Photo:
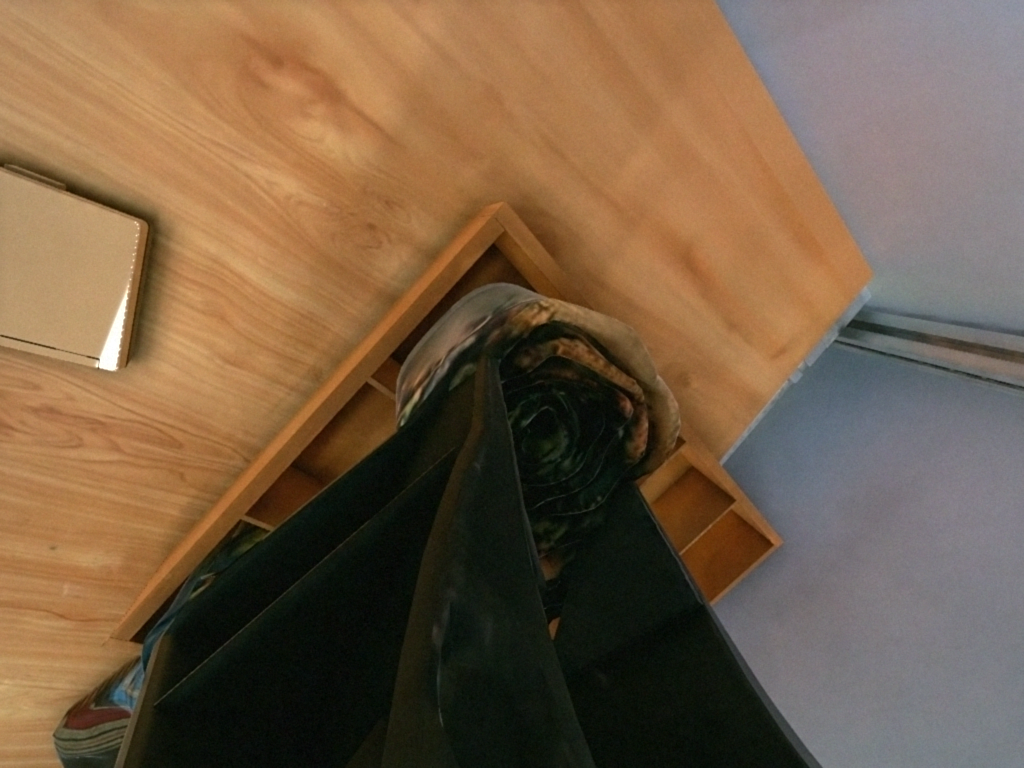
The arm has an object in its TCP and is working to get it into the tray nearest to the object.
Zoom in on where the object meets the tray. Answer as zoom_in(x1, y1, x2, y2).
zoom_in(280, 150, 690, 560)
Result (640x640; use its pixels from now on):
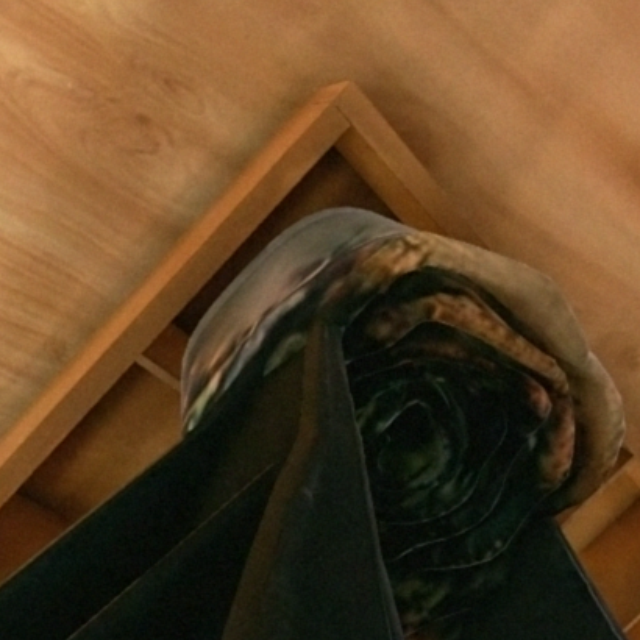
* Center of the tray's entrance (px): (349, 337)
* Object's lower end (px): (342, 365)
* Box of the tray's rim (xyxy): [138, 121, 523, 500]
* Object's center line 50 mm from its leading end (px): (402, 451)
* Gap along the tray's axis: 3.1 mm
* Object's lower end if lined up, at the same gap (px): (352, 341)
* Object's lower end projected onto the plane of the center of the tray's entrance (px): (339, 361)
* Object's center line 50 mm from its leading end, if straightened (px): (401, 455)
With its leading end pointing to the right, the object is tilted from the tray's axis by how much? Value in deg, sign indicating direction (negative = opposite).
-0.2
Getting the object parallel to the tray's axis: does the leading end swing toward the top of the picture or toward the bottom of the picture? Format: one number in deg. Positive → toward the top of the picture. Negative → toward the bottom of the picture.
1.0
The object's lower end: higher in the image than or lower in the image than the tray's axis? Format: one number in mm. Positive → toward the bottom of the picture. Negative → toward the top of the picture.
7.3
